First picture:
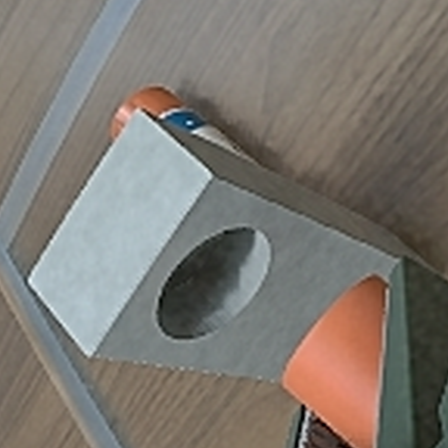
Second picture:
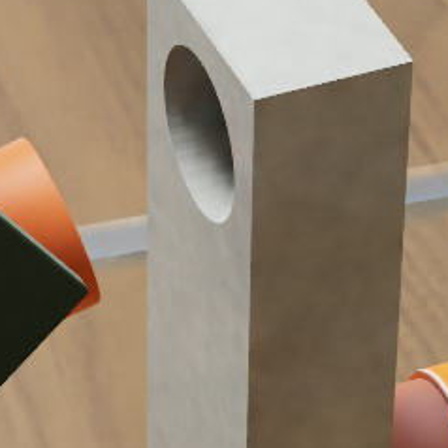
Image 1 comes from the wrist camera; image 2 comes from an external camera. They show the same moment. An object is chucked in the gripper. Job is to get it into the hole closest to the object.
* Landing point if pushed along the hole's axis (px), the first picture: (247, 251)
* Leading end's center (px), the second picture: (61, 220)
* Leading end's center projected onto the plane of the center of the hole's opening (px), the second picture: (221, 179)
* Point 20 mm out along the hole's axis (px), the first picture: (276, 347)
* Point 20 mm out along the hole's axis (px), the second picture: (77, 163)
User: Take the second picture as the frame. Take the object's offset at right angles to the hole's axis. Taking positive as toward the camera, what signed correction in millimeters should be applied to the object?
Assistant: -5.6 mm
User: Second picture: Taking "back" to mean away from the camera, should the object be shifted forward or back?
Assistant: back
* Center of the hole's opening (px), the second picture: (198, 133)
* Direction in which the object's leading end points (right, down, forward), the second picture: [0.90, -0.42, 0.12]
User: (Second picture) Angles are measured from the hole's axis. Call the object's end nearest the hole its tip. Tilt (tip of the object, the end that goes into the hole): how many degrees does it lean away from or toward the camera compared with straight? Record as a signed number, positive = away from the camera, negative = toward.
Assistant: -9°
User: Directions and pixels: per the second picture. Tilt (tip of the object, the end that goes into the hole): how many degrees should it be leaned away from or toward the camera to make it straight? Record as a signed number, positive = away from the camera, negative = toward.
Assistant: 9°
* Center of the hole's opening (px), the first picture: (214, 285)
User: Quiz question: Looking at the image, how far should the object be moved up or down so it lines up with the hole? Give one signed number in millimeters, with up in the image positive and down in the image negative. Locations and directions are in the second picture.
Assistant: +7.7 mm
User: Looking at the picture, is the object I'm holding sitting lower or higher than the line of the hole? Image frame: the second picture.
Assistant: lower
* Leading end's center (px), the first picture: (331, 331)
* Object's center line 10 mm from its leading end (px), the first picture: (371, 365)
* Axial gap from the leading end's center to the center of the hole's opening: 2.61 cm
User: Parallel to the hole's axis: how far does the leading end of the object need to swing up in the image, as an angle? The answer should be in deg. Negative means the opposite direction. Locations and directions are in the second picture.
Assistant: -11
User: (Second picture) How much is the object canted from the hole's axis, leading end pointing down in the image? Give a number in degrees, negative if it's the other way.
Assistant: -11
